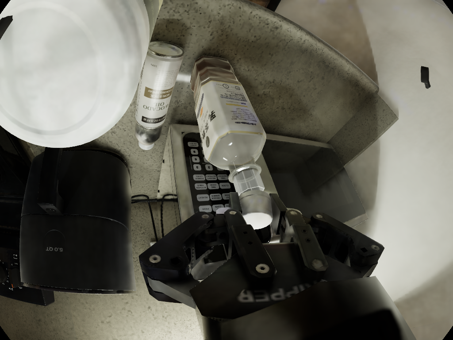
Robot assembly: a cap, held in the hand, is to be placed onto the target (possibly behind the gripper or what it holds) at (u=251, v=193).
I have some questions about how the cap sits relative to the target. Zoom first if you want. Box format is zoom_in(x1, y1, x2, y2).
zoom_in(200, 140, 300, 240)
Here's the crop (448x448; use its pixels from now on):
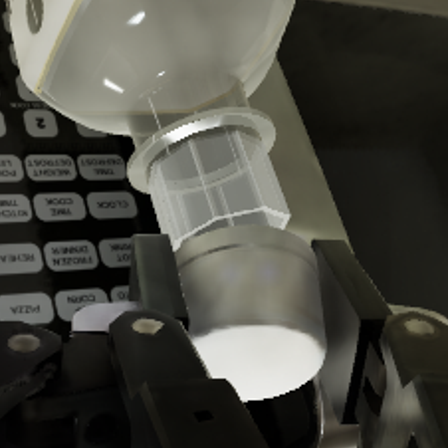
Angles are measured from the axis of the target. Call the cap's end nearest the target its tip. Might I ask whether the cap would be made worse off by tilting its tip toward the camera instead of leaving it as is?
No
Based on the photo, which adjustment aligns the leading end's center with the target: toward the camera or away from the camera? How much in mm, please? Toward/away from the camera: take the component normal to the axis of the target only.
Toward, 0.4 mm
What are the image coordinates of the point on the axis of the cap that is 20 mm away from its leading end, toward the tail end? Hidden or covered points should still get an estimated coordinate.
(247, 358)
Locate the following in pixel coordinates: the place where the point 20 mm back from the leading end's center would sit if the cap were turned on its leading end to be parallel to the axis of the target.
(268, 366)
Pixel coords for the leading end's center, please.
(239, 274)
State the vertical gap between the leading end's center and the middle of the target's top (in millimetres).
7.6 mm
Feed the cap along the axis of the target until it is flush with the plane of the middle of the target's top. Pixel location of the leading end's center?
(228, 240)
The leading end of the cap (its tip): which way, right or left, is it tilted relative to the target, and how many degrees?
Right, 9°
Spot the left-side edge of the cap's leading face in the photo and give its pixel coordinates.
(163, 287)
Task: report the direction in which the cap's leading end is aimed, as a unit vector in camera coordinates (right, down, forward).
[0.01, -0.69, 0.73]
